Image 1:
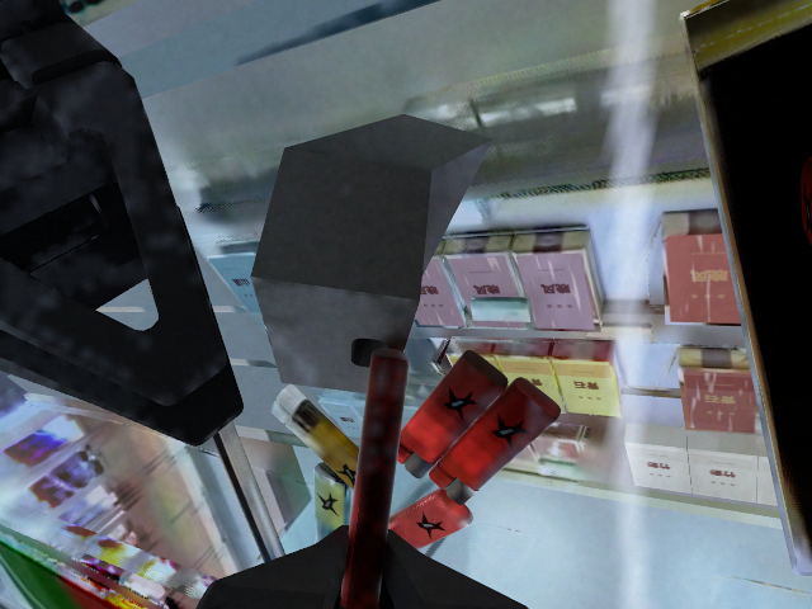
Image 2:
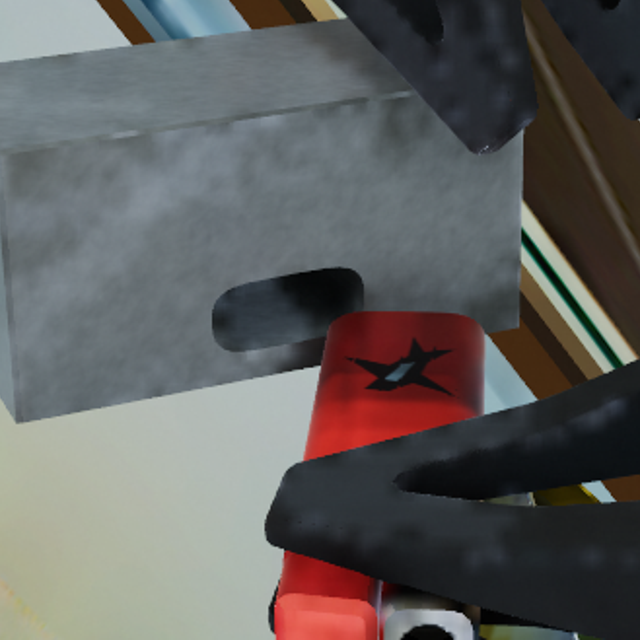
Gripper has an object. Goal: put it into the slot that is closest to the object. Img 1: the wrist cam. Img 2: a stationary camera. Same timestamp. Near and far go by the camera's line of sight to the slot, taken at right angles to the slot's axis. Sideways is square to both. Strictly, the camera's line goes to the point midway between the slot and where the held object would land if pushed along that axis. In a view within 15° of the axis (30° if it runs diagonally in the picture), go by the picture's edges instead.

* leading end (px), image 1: (390, 352)
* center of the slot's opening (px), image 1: (368, 354)
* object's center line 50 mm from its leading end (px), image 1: (367, 532)
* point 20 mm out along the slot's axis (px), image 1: (360, 418)
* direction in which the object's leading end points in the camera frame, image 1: [0.13, -0.99, -0.01]
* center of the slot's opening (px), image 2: (289, 309)
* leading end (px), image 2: (406, 338)
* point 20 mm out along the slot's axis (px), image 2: (343, 361)
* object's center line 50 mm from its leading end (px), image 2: (388, 505)
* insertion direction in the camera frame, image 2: [-0.38, -0.34, 0.86]
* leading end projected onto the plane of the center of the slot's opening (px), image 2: (392, 325)
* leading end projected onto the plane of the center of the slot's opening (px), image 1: (392, 335)

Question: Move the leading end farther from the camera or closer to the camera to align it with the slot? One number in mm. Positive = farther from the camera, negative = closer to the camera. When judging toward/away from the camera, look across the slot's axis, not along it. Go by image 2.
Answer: -15

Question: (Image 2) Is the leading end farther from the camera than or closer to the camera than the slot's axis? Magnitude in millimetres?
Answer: farther, 15 mm

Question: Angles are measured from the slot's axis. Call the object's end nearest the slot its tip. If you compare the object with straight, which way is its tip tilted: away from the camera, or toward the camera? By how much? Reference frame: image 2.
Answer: Away from the camera, 19 degrees

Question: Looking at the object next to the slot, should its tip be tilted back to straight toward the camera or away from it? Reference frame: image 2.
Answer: Its tip should be tilted back toward the camera.
